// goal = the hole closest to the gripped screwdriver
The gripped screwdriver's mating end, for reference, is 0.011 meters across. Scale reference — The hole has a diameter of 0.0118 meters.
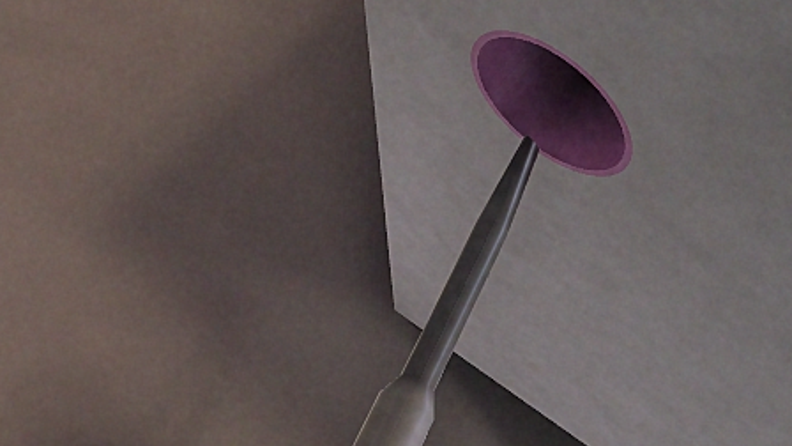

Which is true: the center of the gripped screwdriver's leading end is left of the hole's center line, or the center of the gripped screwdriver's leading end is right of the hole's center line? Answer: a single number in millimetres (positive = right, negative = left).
0.7
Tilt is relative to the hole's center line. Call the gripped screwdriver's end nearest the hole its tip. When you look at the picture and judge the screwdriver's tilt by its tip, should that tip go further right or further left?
The tip should go further right.
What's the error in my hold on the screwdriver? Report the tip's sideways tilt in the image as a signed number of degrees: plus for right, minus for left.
-13°
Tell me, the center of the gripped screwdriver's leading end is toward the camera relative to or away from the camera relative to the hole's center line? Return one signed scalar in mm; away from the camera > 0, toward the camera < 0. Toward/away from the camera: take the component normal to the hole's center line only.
1.5
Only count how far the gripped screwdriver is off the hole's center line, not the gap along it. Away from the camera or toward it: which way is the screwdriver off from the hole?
away
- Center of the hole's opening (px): [549, 105]
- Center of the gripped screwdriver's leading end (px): [532, 142]
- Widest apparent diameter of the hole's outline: 180 px
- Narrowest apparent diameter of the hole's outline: 86 px
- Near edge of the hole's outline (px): [578, 70]
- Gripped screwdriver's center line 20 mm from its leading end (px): [402, 413]
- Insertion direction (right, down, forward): [0.60, -0.67, 0.44]
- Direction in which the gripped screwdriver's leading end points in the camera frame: [0.41, -0.78, 0.47]
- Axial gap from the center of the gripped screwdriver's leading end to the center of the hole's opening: 2.1 mm
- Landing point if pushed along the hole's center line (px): [551, 120]
